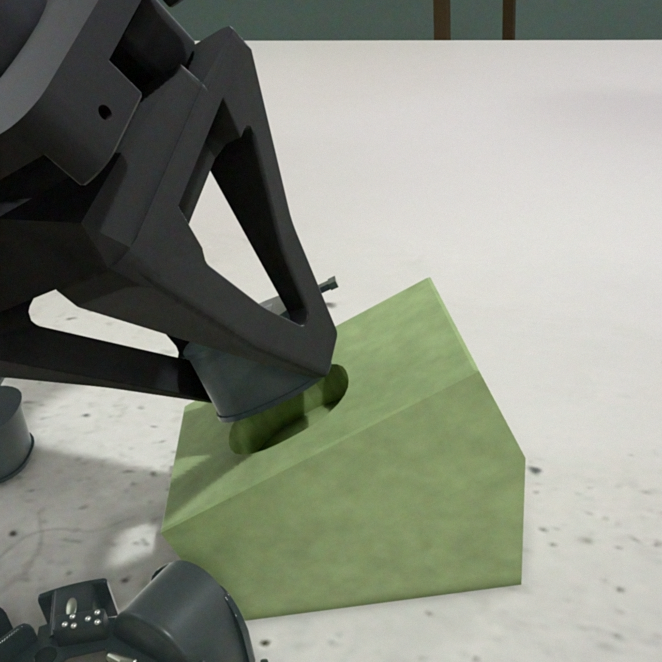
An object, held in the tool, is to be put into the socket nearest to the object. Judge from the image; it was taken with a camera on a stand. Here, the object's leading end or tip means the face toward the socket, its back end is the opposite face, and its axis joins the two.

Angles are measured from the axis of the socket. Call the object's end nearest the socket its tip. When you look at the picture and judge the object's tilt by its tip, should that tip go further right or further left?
The tip should go further right.
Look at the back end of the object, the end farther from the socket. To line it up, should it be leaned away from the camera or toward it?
Toward it
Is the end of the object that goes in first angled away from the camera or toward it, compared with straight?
toward
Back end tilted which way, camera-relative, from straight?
Away from the camera.
